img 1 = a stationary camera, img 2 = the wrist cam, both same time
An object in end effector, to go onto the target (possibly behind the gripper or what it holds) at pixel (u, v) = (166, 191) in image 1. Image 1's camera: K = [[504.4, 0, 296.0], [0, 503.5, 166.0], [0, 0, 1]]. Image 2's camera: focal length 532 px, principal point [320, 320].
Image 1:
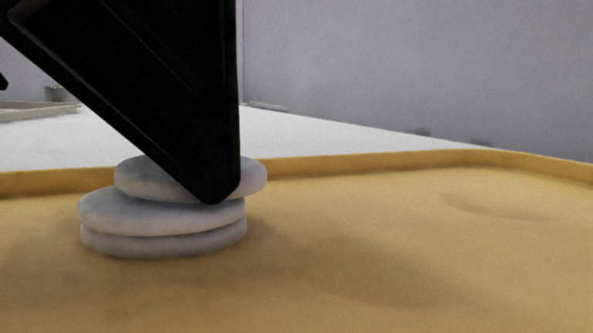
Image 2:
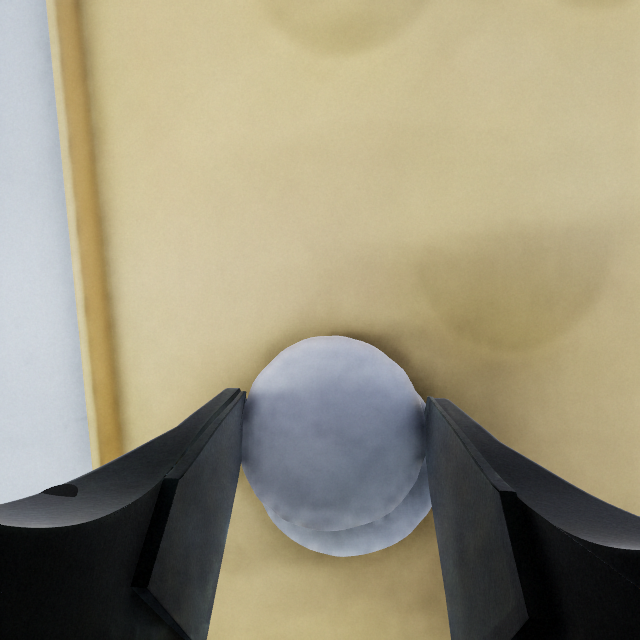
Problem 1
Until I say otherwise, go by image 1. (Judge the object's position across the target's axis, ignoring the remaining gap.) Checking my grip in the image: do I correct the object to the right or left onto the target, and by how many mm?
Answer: Left, 9 mm
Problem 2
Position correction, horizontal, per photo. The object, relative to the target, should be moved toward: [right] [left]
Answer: Left
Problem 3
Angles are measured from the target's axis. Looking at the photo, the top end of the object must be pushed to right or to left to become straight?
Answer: left
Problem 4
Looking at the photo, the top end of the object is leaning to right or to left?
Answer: right
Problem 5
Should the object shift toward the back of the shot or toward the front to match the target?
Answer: Toward the front
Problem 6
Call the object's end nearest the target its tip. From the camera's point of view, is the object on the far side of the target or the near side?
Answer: The far side
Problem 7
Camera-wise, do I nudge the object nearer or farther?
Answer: nearer
